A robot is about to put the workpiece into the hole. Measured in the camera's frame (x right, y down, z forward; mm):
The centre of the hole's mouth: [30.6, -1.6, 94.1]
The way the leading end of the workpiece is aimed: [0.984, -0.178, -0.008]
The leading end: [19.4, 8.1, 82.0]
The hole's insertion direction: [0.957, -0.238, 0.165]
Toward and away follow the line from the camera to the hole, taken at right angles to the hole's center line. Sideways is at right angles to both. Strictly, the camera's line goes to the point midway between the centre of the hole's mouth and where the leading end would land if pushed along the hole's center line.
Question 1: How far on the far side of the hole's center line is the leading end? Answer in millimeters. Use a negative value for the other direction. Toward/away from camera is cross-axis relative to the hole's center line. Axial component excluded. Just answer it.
-9
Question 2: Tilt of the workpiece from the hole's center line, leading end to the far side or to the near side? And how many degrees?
near side, 9°
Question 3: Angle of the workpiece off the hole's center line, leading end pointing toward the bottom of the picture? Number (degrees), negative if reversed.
5
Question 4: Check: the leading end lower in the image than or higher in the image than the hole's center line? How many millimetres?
lower, 8 mm
